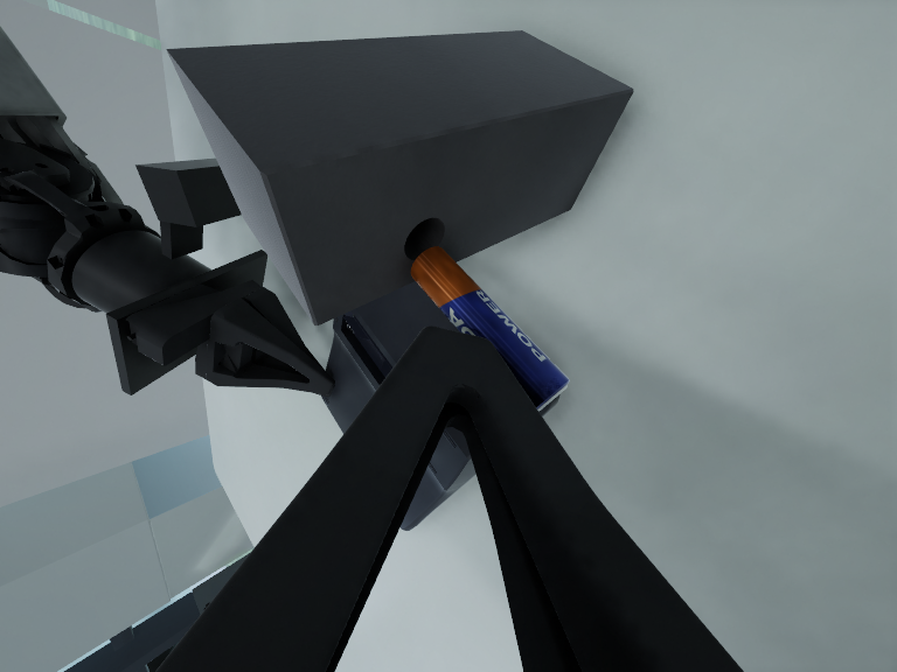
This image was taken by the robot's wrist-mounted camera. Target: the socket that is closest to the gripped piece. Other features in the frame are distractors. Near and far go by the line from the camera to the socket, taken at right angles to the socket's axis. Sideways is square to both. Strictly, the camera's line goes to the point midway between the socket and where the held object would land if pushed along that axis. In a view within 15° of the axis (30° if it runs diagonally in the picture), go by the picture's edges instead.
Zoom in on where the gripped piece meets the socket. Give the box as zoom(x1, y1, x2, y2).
zoom(340, 180, 560, 400)
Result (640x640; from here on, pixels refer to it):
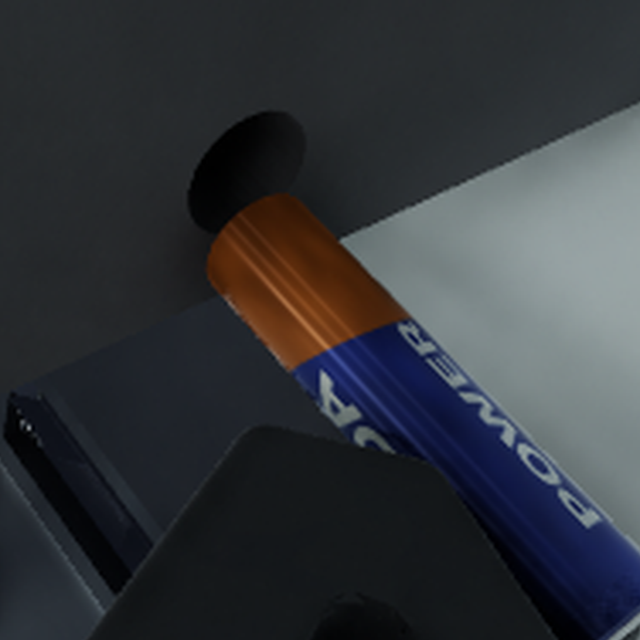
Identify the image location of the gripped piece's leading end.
(247, 233)
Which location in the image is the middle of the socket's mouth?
(248, 174)
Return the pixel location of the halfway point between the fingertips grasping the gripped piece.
(343, 484)
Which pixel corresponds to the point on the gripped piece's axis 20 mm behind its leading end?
(395, 394)
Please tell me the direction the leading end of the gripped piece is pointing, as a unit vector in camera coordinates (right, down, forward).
[-0.61, -0.71, 0.35]
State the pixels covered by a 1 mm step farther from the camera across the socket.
7.6
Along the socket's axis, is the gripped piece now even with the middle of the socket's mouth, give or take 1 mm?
Yes
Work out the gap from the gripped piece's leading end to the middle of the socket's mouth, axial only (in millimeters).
0.0
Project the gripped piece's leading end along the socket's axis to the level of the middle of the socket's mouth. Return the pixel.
(246, 233)
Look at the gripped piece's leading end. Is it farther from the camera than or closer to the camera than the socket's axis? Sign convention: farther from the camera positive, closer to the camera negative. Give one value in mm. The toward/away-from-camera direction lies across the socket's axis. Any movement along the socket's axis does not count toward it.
5.6
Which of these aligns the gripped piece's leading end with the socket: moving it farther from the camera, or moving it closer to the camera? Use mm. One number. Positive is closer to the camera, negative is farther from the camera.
5.6
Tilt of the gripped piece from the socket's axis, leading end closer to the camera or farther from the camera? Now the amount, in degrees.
0.4° closer
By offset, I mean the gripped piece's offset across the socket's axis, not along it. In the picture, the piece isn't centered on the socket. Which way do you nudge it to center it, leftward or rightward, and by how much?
Rightward, 3.4 mm
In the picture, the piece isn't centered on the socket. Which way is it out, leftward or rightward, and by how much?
Leftward, 3.4 mm
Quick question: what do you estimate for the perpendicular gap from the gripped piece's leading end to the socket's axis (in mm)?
6.6
